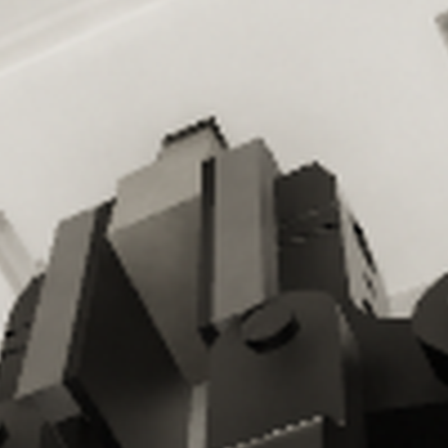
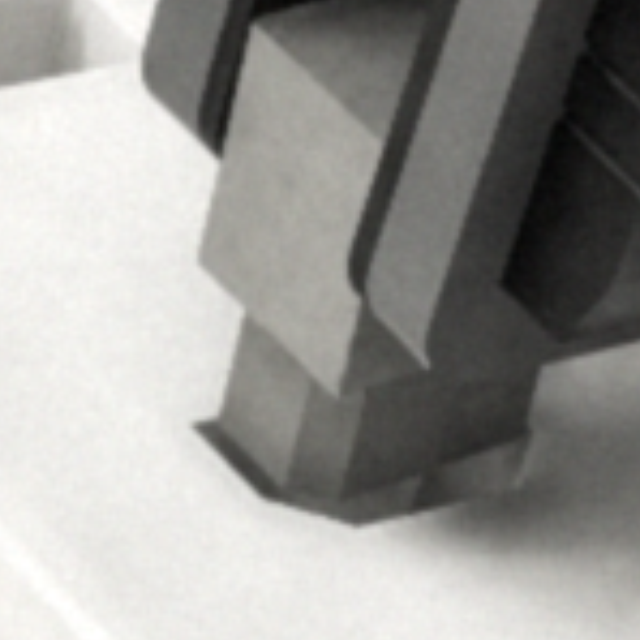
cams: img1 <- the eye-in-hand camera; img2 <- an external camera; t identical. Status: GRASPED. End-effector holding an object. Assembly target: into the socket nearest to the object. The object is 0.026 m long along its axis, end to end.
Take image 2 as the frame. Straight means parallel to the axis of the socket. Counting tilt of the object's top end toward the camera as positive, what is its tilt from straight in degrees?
4°

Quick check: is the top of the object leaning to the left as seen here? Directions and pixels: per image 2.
Yes.

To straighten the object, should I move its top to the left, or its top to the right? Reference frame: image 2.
Top to the right
